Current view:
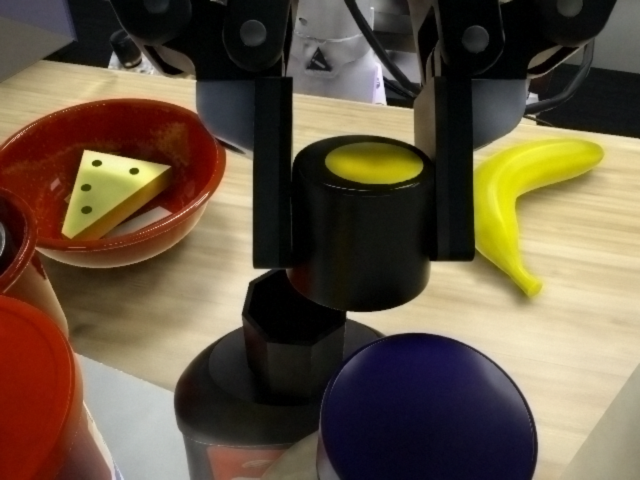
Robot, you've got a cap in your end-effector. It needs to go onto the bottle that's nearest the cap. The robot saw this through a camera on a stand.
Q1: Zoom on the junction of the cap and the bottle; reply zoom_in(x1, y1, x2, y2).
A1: zoom_in(110, 60, 490, 440)
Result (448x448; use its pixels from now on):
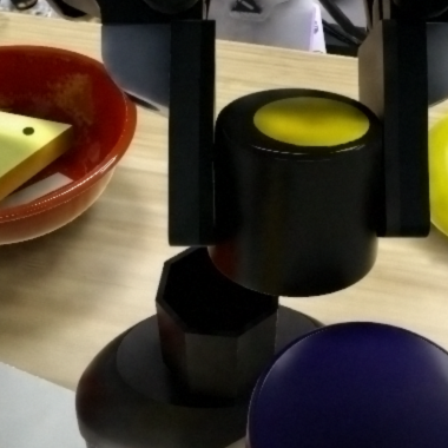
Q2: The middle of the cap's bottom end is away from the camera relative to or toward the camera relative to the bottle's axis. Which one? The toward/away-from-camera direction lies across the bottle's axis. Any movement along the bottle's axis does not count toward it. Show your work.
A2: Leading end at [292, 244], bottle at [219, 285]
Gap along the axis ≈ 13.9 mm
Pushed straight on, it lands at [288, 290]
Its miss has a component of 2.8 px toward the camera
Scale that way ≈ 3.85 px/mm
Offset = 2.8 / 3.85 = 0.7 mm
Answer: toward
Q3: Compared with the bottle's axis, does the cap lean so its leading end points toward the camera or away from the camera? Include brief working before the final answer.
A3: Leading end at [292, 244]
20 mm back along its center line: [296, 150]
If it were straight, that would be at [299, 165]
The difference has a component of 17.0 px away from the camera
At about 3.82 px/mm, that's 17.0 / 3.82 = 4.5 mm
Its upper end leans asin(4.5 / 20) = 13° that way, so its leading end points toward the camera
Answer: toward
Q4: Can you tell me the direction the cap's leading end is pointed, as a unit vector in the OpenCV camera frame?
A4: [-0.01, 0.85, 0.53]
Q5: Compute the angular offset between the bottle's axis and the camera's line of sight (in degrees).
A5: 39 deg
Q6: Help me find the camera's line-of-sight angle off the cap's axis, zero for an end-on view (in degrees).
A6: 55 deg
